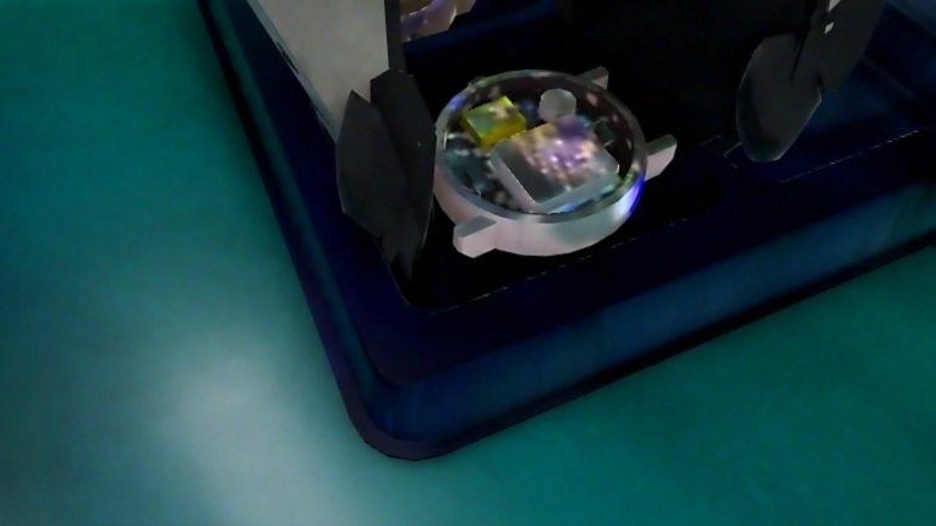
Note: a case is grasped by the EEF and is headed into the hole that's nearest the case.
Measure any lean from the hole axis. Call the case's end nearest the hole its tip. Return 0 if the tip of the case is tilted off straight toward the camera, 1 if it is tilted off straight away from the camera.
1

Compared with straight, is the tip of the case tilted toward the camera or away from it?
The tip is tilted 2° away from the camera.

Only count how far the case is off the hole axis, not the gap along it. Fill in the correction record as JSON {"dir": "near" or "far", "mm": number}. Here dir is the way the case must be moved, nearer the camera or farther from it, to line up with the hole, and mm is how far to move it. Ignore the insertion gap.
{"dir": "far", "mm": 12.4}

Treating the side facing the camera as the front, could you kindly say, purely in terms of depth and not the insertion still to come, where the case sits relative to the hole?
In front of it

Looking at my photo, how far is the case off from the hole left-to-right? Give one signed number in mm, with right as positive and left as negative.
+6.1 mm

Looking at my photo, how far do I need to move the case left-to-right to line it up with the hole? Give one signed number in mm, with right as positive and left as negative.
-6.1 mm
